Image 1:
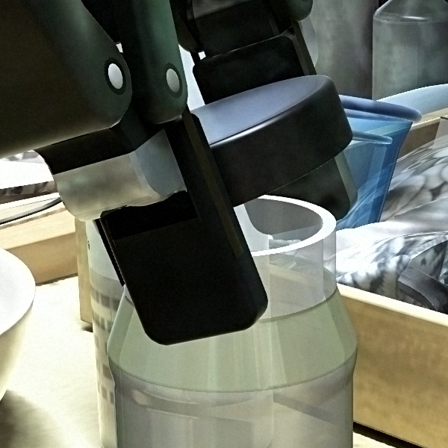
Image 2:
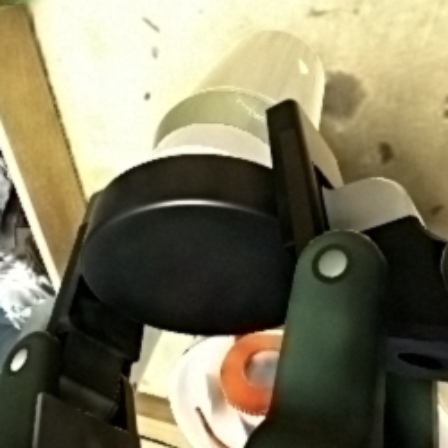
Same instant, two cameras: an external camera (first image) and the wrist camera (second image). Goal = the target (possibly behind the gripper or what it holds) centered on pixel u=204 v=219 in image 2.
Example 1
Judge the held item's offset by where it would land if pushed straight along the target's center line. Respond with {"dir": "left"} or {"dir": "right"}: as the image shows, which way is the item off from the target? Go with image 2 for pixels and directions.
{"dir": "right"}

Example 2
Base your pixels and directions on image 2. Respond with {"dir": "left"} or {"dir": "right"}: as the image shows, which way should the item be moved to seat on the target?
{"dir": "left"}

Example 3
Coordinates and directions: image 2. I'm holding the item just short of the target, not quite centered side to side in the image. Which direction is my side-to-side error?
Rightward.

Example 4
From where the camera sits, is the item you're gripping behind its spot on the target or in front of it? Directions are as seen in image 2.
In front

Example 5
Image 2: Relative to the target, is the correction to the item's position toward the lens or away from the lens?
Away from the lens

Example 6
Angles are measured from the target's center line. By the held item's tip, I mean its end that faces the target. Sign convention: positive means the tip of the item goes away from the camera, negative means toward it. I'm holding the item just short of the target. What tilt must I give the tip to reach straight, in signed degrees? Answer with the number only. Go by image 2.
9.6

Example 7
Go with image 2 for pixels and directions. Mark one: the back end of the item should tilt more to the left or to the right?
left

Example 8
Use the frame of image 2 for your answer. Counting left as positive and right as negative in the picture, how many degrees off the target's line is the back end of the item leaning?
-16.9°

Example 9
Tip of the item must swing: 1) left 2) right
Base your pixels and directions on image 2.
2
